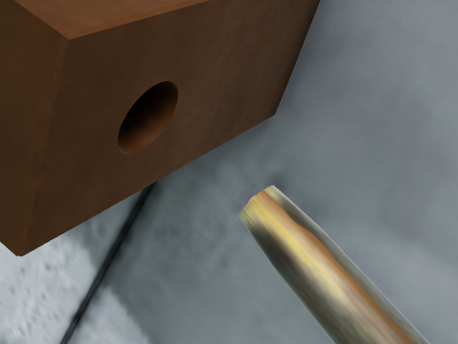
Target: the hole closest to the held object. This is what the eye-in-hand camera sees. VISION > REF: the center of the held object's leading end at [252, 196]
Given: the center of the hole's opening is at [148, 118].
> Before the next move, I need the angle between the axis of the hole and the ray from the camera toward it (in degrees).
63 deg
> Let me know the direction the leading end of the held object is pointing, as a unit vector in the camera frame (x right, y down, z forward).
[-0.64, -0.71, 0.31]
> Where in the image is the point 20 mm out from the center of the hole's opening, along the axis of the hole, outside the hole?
[284, 216]
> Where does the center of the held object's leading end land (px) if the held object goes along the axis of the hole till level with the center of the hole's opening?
[168, 134]
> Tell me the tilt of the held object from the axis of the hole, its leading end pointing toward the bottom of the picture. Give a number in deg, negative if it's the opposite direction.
-13
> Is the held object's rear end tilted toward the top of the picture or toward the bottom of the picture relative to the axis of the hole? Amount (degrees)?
down, 13 deg
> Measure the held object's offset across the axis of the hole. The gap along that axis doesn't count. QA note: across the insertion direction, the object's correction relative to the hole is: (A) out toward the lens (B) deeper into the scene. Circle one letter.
A
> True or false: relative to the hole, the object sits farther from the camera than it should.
True
